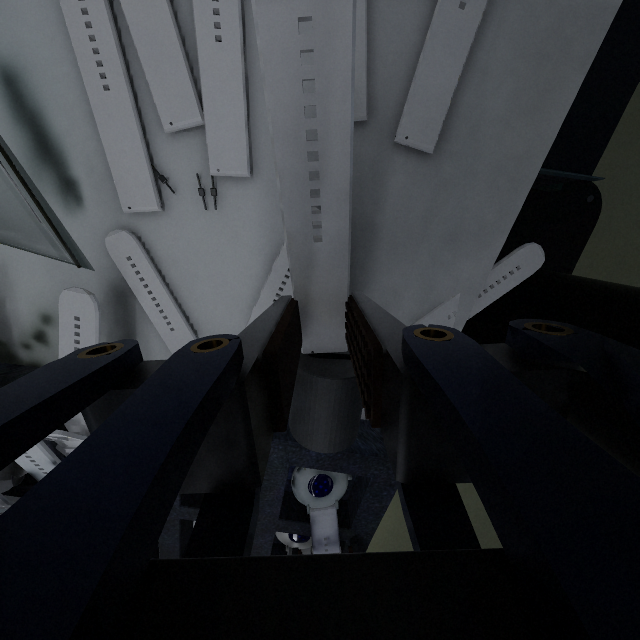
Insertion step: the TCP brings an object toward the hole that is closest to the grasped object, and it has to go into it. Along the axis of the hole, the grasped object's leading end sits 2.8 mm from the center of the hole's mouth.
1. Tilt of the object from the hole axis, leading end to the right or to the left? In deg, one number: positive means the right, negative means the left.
+6
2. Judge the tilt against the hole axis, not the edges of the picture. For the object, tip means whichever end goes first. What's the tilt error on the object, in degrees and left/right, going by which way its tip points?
6° right
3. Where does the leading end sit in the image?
[324, 351]
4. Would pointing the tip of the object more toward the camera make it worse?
No
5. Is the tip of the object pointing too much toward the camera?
No
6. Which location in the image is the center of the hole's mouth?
[331, 356]
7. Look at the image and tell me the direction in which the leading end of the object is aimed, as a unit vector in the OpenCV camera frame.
[0.05, 0.76, 0.65]
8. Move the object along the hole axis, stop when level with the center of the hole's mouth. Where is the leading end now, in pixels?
[324, 356]
